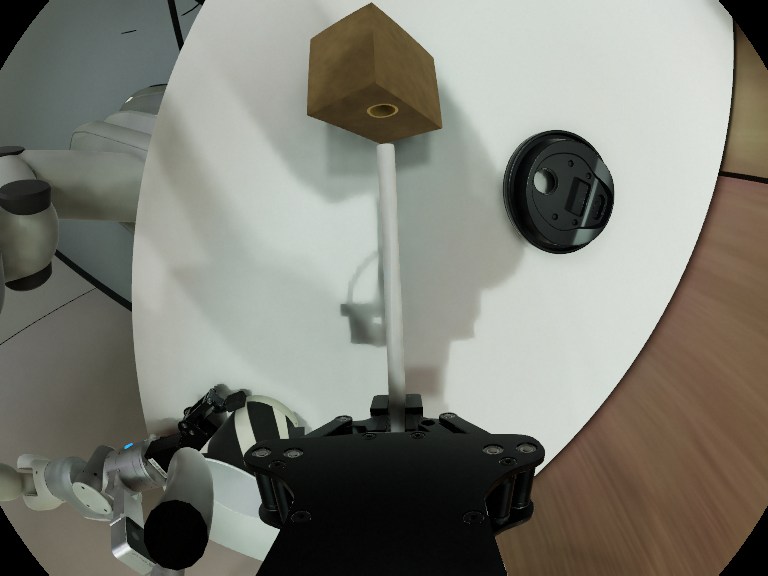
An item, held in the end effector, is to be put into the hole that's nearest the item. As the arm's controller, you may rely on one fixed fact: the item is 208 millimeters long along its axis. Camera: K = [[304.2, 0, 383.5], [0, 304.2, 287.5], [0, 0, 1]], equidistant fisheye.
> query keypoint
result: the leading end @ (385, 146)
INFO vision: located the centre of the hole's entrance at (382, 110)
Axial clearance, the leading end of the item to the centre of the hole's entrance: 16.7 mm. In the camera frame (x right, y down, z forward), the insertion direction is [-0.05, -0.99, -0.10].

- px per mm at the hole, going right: 2.2
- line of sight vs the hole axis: 62°
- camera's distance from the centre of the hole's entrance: 14.4 cm
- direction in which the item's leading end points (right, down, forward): [-0.05, -0.99, -0.10]
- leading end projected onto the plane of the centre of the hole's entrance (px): (383, 114)
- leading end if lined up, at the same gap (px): (384, 143)

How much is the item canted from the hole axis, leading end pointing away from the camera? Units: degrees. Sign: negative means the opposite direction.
0

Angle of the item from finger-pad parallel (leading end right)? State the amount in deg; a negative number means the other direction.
0

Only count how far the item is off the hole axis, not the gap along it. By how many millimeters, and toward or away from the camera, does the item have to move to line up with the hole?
4 mm toward the camera.

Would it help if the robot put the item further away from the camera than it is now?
No
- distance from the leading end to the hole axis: 0.004 m
